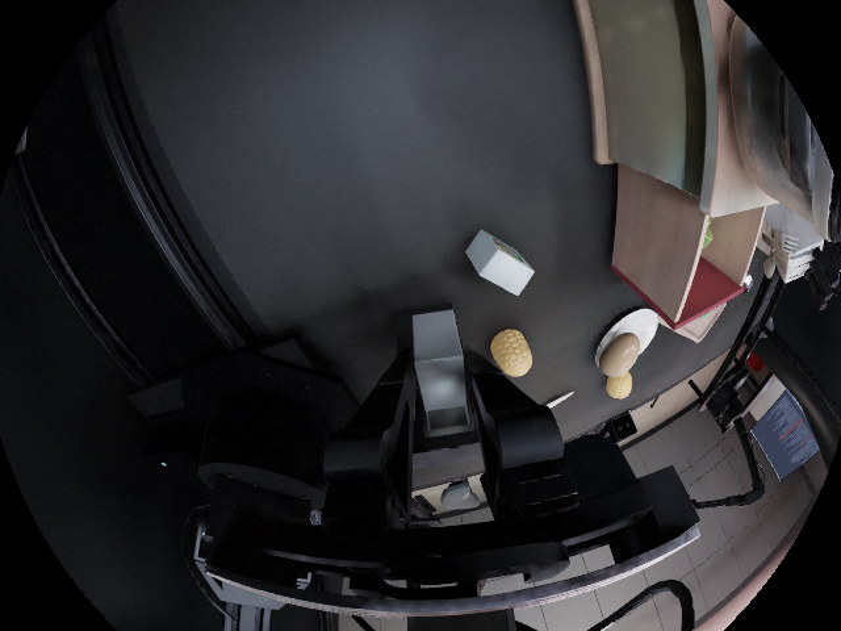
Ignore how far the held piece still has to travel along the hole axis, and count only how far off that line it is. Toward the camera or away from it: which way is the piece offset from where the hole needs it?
Away
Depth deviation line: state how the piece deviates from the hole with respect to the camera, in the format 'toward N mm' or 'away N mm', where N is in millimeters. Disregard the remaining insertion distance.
away 1.5 mm
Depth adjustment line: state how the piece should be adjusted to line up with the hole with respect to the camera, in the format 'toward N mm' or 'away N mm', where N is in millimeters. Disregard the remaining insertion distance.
toward 1.5 mm
